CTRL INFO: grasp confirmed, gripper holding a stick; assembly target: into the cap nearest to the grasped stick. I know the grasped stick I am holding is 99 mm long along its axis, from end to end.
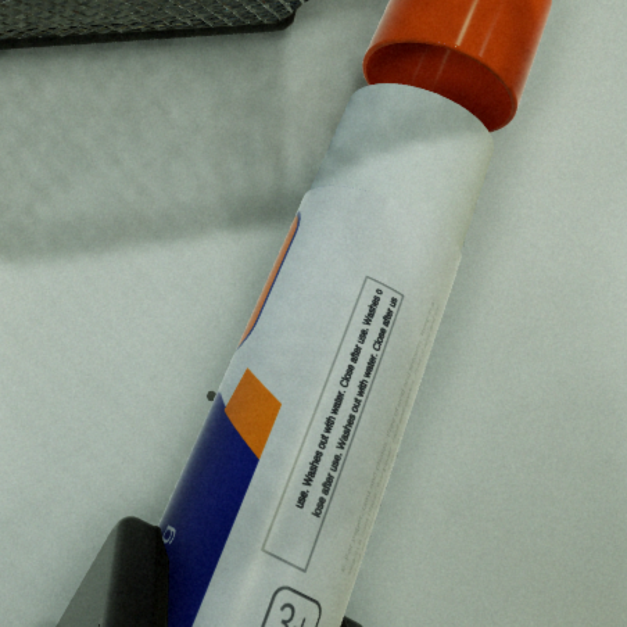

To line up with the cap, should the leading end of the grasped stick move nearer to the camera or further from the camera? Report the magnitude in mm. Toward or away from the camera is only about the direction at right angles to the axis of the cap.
further, 1.7 mm

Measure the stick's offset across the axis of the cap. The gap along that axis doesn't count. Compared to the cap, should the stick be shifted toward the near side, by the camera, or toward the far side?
Toward the far side, 1.7 mm.
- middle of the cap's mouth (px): (436, 90)
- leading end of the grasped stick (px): (418, 129)
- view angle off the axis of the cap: 58 deg
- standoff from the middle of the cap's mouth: 9.3 mm
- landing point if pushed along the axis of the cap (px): (436, 84)
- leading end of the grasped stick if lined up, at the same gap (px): (418, 134)
